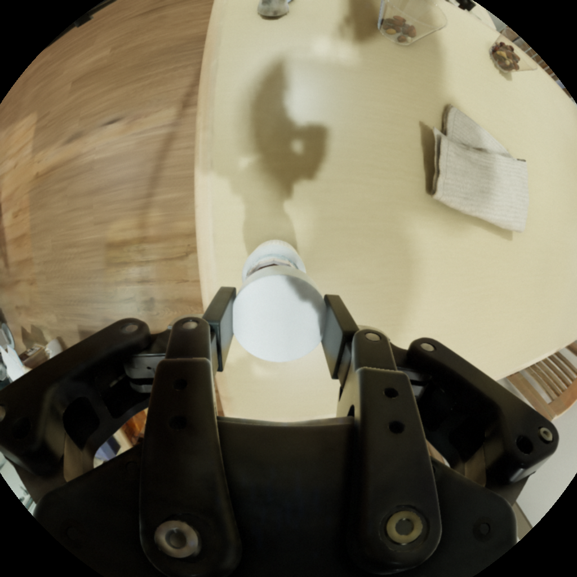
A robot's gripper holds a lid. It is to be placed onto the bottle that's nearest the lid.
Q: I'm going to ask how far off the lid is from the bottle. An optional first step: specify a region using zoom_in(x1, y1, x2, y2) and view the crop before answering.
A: zoom_in(180, 210, 350, 380)
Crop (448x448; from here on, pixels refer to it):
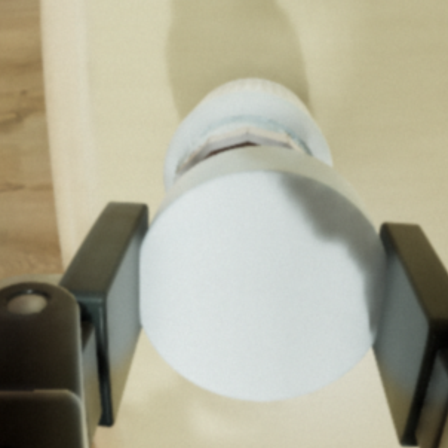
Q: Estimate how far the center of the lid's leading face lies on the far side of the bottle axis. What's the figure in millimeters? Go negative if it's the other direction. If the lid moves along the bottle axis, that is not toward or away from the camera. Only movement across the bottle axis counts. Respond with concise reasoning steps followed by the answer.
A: Leading end at (262, 257), bottle at (248, 212)
Gap along the axis ≈ 30.7 mm
Pushed straight on, it lands at (261, 212)
Its miss has a component of 0.3 px away from the camera
Scale that way ≈ 4.02 px/mm
Offset = 0.3 / 4.02 = 0.1 mm
Answer: +0.1
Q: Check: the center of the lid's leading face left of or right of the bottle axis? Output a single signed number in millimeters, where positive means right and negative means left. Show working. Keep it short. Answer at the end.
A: Leading end at (262, 257), bottle at (248, 212)
Gap along the axis ≈ 30.7 mm
Pushed straight on, it lands at (261, 212)
Its miss has a component of 13.4 px right
Scale that way ≈ 4.18 px/mm
Offset = 13.4 / 4.18 = 3.2 mm
Answer: +3.2
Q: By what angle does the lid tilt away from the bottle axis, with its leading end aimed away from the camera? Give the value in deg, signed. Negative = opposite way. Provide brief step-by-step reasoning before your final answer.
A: If it were straight, the lid would be seen about 21° from end-on
It's seen about 23° from end-on
Its back end leans 23 - 21 = 2° away from the camera, so its leading end points towards the camera
Answer: -2
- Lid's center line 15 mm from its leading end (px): (262, 292)
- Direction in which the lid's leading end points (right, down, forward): [-0.03, -0.32, 0.95]
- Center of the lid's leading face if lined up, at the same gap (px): (245, 257)
